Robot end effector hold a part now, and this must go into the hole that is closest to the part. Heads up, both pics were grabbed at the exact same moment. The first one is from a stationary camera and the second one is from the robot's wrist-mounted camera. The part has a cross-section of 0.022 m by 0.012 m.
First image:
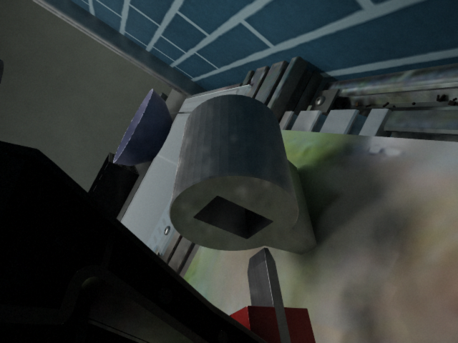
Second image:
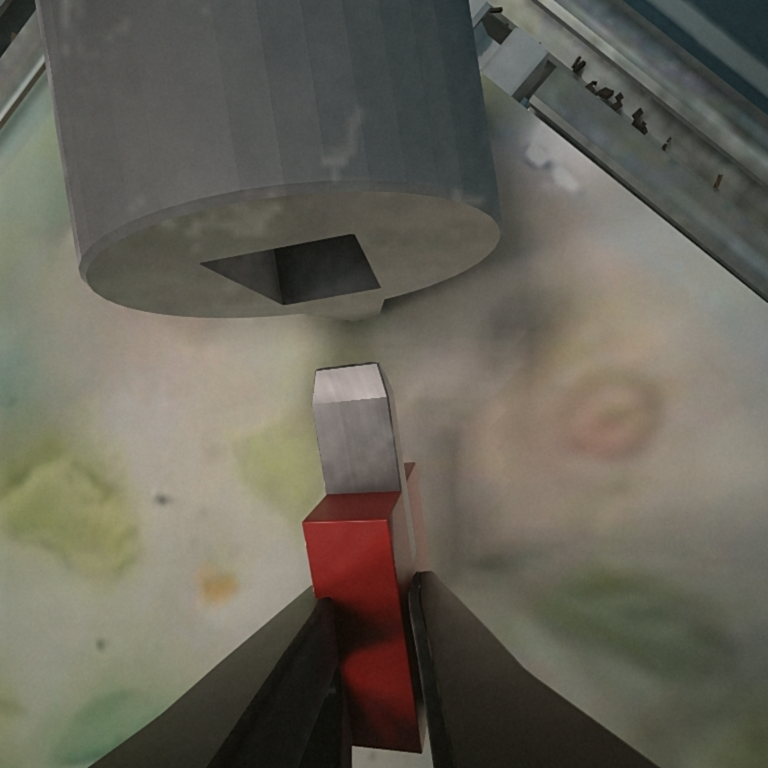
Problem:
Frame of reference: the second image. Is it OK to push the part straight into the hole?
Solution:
Not yet. Swing the part's tail end 7° toward the camera, pivoting on its leading end. Roll it 9° clockwise, as seen from its tail end. Move the part 3.2 mm left and 9.3 mm toward the camera. Then push it straight in.

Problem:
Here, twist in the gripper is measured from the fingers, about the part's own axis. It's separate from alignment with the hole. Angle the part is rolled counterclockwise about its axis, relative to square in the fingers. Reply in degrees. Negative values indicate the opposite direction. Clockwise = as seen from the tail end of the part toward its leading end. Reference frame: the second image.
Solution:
+13

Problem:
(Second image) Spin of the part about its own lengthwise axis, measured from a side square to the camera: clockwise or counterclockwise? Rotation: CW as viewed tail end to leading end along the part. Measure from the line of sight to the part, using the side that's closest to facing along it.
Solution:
counterclockwise
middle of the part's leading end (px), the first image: (258, 253)
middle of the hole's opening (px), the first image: (233, 219)
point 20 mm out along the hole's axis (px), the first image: (234, 271)
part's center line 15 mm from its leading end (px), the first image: (265, 298)
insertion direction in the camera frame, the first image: [-0.01, -0.71, 0.70]
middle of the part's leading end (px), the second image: (347, 365)
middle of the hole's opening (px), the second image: (309, 278)
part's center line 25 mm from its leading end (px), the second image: (371, 524)
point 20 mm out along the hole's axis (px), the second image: (334, 436)
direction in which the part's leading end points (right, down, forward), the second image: [-0.14, -0.98, -0.13]
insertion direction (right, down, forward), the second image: [-0.16, -0.99, -0.01]
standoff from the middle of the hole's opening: 11.0 mm
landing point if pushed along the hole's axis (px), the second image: (335, 291)
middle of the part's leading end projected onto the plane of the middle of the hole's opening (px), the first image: (256, 226)
